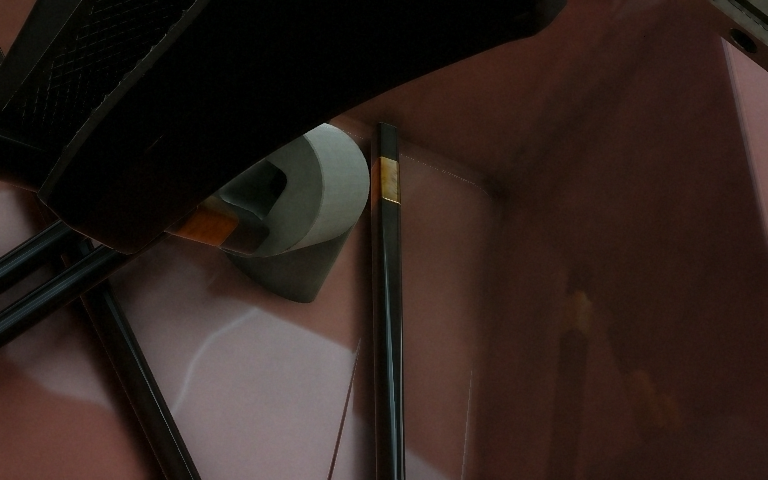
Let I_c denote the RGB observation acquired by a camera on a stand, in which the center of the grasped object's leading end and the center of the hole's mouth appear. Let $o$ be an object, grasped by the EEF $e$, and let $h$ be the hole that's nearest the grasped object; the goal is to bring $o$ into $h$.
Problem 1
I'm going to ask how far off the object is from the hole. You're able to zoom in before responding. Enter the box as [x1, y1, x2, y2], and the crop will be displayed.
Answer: [90, 100, 350, 360]
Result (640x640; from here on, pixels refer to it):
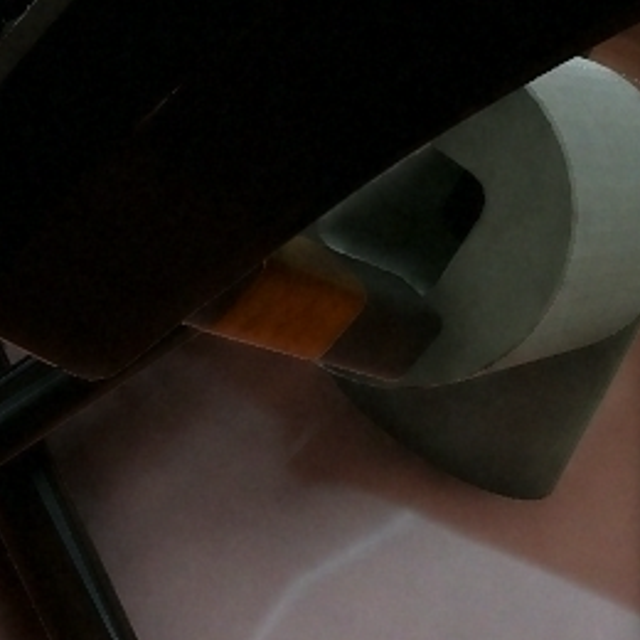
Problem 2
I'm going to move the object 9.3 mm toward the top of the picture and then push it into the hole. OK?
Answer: No. Swing the object's back end 9.9° toward the bottom of the picture, pivoting on its leading end. Turn it 6.3° anticlockwise, as seen from its back end. Then make that move, and guide it straight in.
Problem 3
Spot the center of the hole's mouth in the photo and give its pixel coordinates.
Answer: (399, 209)
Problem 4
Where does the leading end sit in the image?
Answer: (393, 328)
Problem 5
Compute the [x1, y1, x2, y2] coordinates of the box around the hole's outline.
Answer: [303, 109, 496, 310]
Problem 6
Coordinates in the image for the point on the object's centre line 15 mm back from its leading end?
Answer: (325, 305)
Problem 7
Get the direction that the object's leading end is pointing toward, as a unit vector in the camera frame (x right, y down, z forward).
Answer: [0.22, 0.11, 0.97]
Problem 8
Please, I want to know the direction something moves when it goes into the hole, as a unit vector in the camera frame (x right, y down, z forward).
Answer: [0.18, -0.06, 0.98]
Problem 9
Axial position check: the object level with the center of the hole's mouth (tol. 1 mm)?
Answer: Yes
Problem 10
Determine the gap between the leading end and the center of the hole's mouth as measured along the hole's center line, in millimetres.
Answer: 0.7
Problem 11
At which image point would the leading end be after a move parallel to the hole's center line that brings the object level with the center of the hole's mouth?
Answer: (396, 327)
